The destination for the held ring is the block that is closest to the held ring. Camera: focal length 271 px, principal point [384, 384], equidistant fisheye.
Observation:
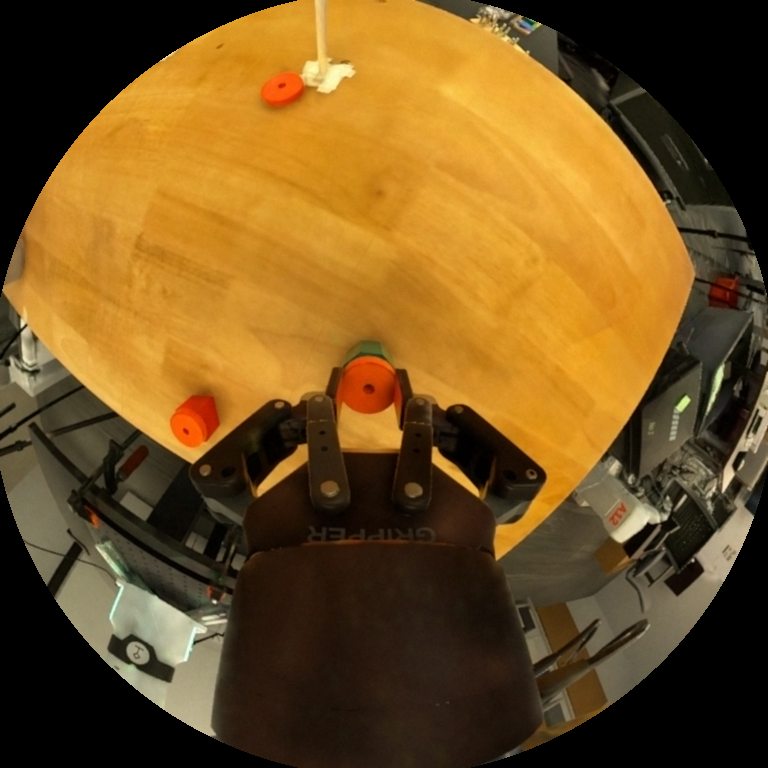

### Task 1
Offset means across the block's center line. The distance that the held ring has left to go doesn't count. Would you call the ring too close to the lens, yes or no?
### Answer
Yes
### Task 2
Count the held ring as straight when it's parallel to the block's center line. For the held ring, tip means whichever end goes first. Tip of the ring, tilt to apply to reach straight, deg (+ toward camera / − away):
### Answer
-5.3°
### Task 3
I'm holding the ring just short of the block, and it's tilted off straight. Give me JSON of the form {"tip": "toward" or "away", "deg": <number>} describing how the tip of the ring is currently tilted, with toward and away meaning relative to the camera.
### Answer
{"tip": "toward", "deg": 5.3}
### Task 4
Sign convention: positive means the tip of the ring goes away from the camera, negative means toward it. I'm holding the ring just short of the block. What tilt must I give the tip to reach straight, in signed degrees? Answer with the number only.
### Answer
5.3
